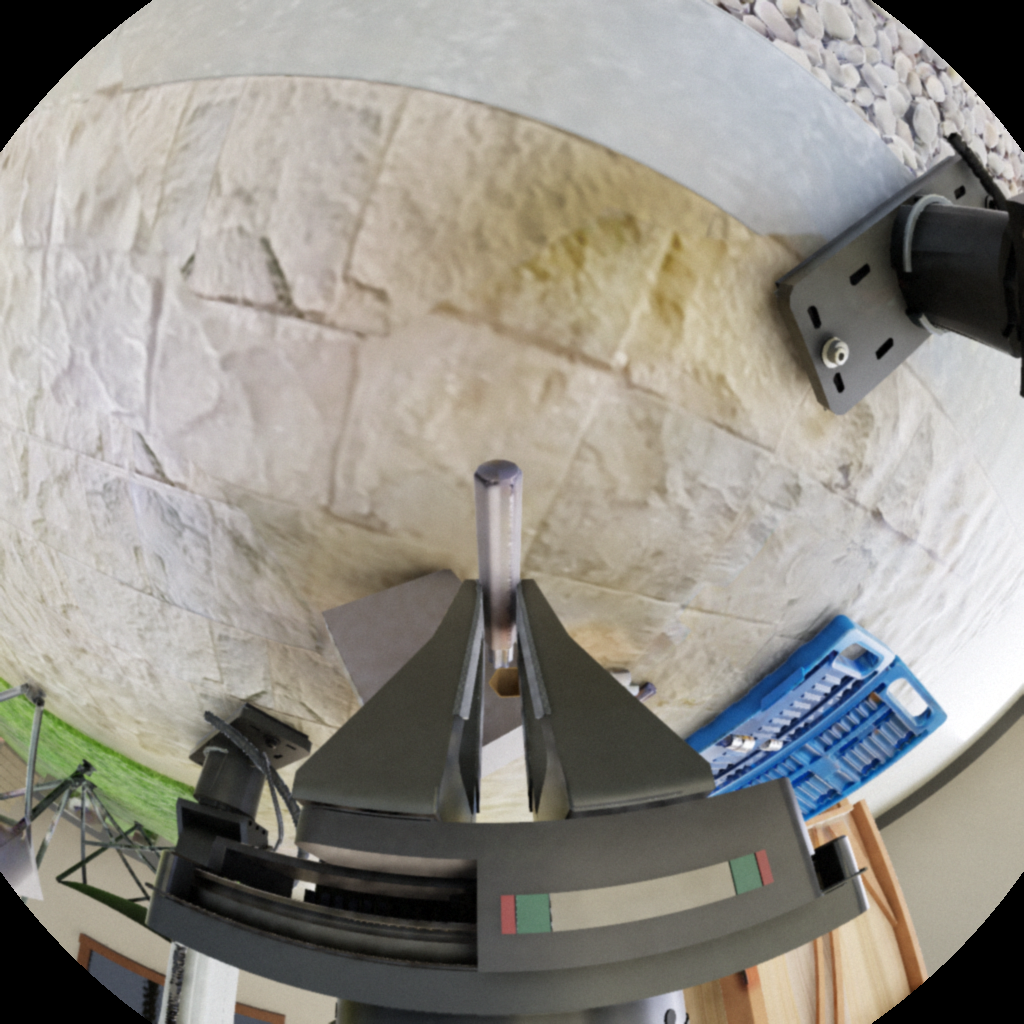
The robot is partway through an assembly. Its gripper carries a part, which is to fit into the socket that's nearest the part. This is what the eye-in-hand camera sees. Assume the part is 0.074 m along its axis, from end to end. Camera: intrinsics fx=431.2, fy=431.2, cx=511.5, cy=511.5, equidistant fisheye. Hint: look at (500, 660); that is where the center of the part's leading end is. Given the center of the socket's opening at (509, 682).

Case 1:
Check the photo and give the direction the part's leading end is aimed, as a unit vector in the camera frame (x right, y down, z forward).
[-0.01, 0.80, 0.60]
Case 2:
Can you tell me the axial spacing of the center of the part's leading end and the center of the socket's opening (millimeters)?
21.6
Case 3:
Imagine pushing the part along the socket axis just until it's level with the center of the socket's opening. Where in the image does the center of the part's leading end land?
(498, 695)
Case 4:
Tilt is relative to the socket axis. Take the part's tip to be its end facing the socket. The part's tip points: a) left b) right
b
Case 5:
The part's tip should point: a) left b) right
a
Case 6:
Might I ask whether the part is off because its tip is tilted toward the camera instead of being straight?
No
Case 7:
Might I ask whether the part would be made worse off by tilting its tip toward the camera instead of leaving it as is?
No
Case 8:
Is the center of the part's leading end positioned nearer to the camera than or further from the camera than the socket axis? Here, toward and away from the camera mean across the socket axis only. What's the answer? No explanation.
Nearer
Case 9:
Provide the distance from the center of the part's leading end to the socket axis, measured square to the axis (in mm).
7.7
